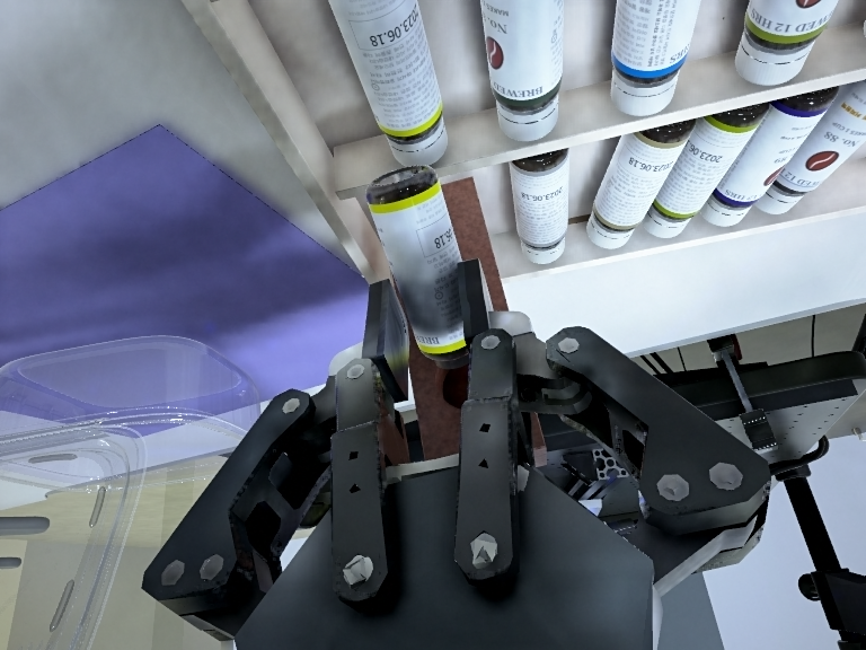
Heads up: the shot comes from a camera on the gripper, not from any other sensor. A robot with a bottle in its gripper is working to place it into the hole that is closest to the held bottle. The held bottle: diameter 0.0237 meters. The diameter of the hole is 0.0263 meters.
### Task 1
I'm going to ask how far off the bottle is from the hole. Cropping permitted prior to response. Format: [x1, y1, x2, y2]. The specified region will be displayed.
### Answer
[290, 120, 630, 460]
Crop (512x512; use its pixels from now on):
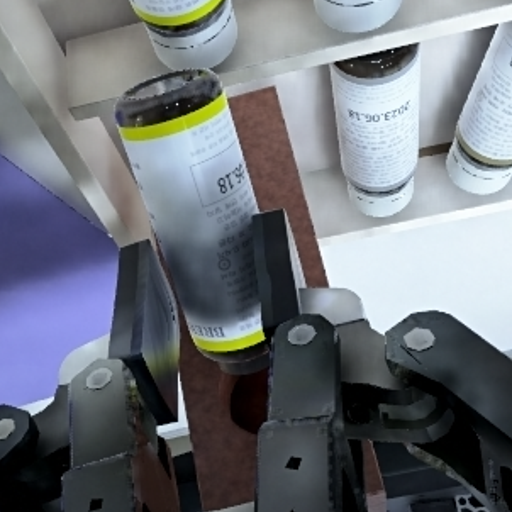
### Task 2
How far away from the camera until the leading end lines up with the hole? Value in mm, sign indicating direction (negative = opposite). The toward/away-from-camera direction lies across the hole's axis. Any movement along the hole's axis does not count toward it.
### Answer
-5.9
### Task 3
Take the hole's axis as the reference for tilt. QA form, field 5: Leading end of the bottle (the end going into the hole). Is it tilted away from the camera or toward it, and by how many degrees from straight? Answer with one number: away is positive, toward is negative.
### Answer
-36°
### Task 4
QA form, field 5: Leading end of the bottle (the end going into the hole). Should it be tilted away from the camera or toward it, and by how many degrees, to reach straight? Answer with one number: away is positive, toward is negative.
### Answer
36°
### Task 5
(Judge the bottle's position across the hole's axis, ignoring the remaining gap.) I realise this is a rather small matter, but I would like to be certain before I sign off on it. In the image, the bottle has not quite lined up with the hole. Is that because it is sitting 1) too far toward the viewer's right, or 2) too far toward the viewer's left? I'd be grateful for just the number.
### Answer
2
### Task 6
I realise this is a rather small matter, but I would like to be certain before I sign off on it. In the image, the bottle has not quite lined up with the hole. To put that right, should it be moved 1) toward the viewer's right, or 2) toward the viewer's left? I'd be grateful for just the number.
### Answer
1
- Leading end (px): [250, 355]
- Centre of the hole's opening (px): [270, 385]
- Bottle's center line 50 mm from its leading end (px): [189, 168]
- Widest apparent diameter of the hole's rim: 105 px
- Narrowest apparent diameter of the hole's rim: 99 px
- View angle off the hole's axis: 20°
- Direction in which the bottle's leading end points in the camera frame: [0.28, 0.84, 0.46]
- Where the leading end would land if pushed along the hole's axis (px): [255, 367]
